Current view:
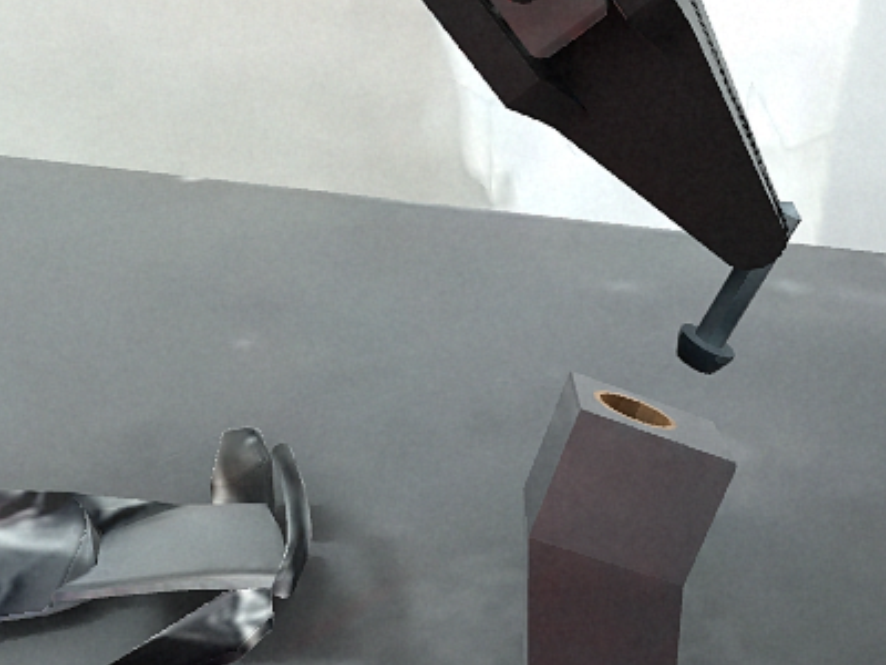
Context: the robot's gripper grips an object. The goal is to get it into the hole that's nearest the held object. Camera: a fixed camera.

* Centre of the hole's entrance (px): (635, 409)
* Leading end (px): (693, 365)
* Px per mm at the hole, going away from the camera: 1.9
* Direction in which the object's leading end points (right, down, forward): [-0.48, 0.78, 0.40]
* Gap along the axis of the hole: 8.5 mm
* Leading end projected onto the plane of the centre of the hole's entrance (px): (667, 426)
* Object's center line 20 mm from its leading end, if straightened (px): (757, 214)
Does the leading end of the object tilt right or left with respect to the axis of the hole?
Left
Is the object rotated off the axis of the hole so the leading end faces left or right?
Left
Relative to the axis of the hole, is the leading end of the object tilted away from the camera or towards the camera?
Away
